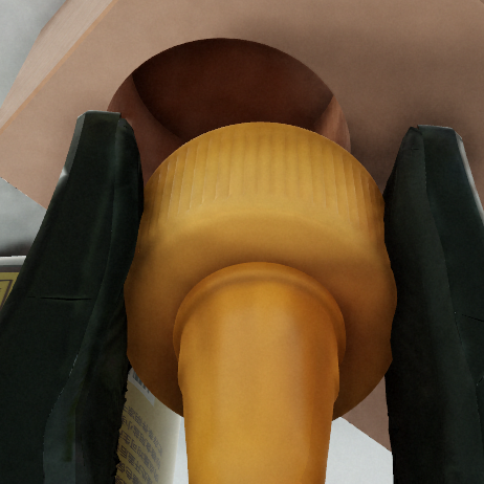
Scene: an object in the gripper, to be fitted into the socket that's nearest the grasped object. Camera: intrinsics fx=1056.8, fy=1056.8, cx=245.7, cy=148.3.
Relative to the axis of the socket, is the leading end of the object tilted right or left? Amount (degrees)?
left, 0.6°

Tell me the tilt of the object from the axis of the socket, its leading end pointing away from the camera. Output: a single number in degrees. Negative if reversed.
+3.7

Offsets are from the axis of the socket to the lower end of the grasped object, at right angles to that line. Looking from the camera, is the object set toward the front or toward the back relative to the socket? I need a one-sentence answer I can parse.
It is set toward the back.

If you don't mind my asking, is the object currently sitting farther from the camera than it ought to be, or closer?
farther

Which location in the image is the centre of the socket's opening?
(225, 153)

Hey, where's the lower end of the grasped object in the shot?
(261, 236)

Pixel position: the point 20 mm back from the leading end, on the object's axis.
(259, 334)

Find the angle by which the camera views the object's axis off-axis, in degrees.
30.6°

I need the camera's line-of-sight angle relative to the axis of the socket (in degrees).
30.0°

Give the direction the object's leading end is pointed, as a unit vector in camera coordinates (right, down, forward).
[0.02, -0.44, 0.90]

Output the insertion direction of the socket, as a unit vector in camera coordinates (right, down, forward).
[0.04, -0.49, 0.87]

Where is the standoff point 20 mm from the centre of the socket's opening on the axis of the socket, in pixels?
(215, 242)

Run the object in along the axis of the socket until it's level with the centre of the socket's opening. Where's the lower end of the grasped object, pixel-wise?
(263, 186)

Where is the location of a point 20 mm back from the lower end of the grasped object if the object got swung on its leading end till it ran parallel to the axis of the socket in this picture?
(256, 344)
